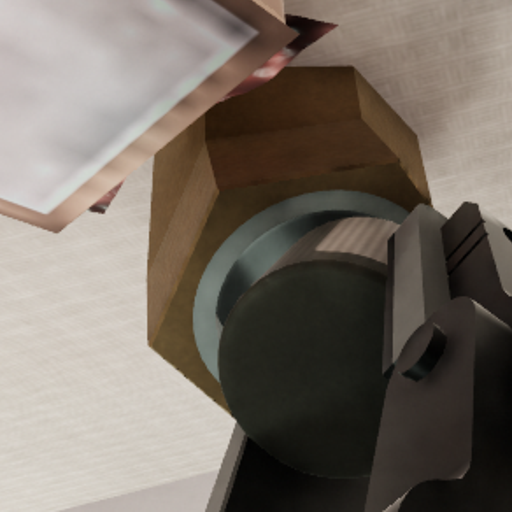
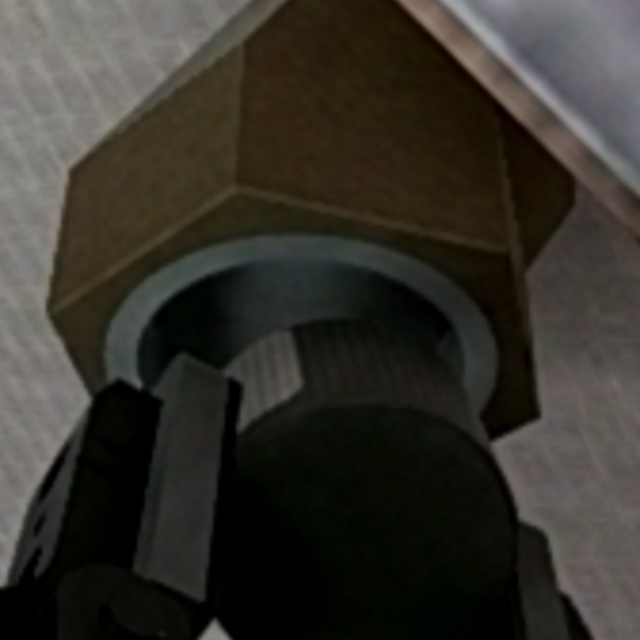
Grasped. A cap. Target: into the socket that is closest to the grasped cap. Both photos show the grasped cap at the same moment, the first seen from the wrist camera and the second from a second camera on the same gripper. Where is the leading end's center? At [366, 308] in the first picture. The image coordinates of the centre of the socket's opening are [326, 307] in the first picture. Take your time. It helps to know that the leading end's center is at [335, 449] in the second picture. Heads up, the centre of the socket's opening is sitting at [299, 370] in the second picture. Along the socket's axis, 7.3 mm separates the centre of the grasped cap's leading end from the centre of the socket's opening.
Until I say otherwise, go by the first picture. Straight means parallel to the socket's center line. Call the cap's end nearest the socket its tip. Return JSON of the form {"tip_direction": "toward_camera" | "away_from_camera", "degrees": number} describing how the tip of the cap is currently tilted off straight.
{"tip_direction": "away_from_camera", "degrees": 20}
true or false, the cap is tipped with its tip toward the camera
false
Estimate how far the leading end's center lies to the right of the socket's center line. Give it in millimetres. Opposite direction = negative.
5.7
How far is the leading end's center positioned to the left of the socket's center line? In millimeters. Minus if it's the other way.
-5.7
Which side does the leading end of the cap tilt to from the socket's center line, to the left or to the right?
Right
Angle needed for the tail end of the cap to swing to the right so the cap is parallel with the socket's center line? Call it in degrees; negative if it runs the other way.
22
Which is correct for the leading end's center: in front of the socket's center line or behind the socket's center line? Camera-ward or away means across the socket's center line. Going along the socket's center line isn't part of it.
In front
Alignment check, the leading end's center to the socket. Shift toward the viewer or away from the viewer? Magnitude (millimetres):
Away, 1.2 mm
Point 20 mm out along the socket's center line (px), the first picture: [357, 378]
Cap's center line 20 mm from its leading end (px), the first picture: [335, 366]
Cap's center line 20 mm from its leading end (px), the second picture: [356, 539]
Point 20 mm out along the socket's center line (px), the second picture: [296, 526]
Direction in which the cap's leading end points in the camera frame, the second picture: [-0.04, -0.32, 0.95]
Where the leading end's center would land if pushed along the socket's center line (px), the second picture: [335, 395]
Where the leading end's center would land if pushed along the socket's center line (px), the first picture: [355, 286]
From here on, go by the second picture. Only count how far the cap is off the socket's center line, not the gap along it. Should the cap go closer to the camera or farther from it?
Closer
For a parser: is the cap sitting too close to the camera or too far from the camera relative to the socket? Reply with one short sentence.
It is too far from the camera.
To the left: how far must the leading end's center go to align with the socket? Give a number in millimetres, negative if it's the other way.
3.9
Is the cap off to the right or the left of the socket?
It's off to the right.
